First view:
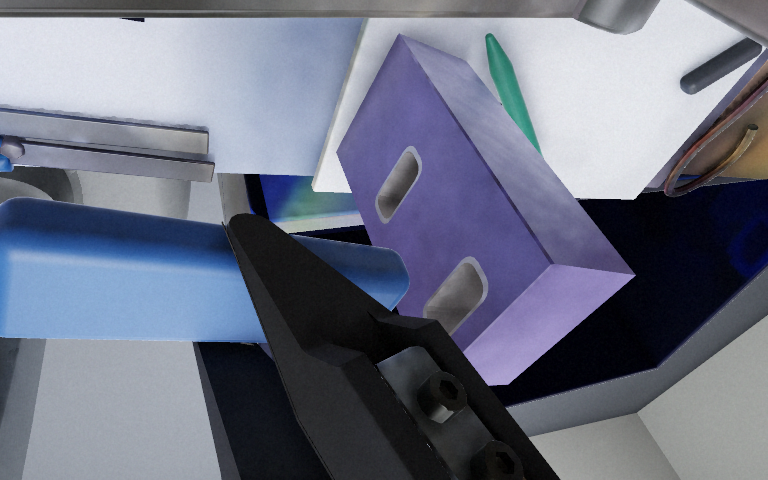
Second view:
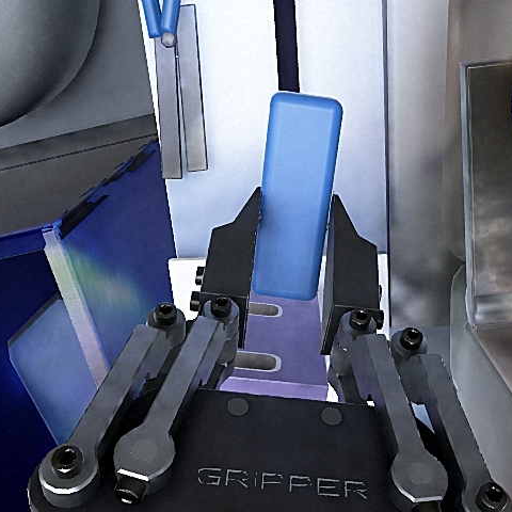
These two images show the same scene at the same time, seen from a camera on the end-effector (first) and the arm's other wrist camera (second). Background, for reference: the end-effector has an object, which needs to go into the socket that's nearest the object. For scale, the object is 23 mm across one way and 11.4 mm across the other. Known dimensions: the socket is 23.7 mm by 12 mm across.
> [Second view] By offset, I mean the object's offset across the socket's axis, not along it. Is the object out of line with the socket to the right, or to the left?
right

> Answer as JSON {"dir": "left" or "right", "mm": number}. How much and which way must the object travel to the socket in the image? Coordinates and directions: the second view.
{"dir": "left", "mm": 11.3}

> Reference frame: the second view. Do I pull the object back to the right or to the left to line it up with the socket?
left

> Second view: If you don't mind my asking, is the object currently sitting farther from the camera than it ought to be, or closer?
closer

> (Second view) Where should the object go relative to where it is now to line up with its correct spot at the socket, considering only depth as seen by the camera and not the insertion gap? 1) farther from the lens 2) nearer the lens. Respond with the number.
1

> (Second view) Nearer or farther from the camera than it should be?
nearer
